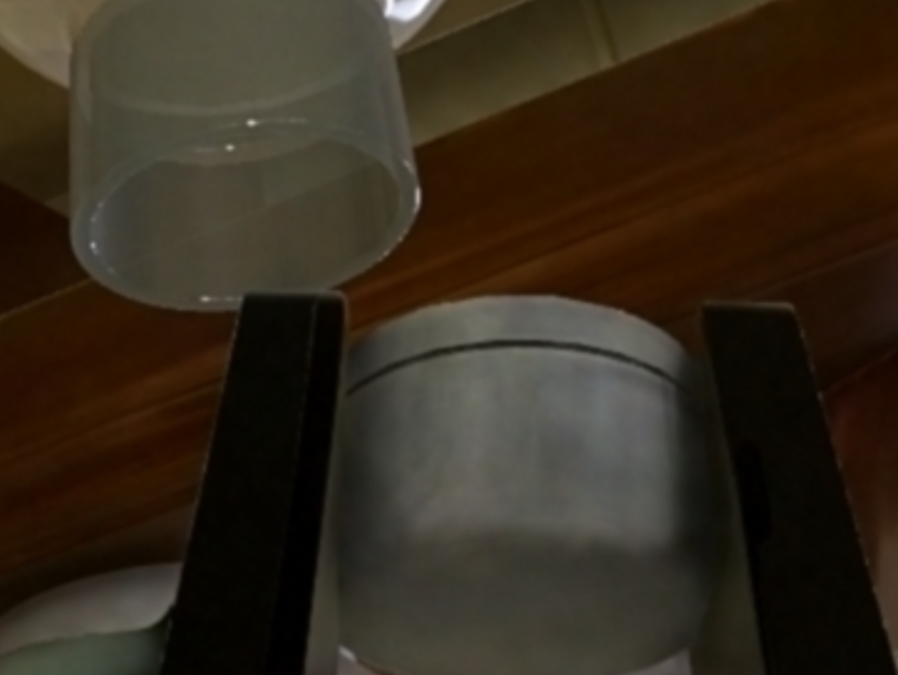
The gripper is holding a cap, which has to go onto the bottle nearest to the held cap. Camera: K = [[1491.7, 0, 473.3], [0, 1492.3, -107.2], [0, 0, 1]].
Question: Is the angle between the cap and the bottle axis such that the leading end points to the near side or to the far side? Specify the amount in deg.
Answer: 5 degrees to the far side
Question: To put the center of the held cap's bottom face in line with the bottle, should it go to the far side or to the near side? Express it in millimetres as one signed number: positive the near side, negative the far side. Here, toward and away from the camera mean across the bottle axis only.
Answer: 3.0
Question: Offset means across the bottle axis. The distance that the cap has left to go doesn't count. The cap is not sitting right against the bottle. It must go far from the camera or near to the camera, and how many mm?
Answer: Near to the camera, by 3.0 mm.
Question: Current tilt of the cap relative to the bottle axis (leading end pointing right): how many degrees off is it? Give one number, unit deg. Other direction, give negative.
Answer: 10
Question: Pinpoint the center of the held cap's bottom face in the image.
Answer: [513, 396]
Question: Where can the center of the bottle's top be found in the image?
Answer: [250, 226]
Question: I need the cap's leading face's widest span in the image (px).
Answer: 377
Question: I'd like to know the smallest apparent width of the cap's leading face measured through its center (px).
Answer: 194
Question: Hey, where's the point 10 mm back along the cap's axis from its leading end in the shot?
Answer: [517, 536]
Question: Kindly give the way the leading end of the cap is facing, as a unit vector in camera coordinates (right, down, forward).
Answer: [-0.01, -0.67, 0.75]
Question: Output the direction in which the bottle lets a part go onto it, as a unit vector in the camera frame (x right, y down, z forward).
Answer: [-0.18, -0.71, 0.68]
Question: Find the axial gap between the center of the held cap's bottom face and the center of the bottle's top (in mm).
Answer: 15.6
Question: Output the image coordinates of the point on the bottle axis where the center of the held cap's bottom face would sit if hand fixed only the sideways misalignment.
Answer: [269, 424]
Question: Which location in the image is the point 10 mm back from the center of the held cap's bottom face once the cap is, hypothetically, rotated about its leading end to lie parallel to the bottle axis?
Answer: [544, 539]
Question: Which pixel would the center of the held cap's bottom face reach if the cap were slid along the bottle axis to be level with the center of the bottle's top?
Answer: [473, 208]
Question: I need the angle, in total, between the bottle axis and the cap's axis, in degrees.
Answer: 11
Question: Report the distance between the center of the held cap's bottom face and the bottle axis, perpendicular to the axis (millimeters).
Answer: 17.2
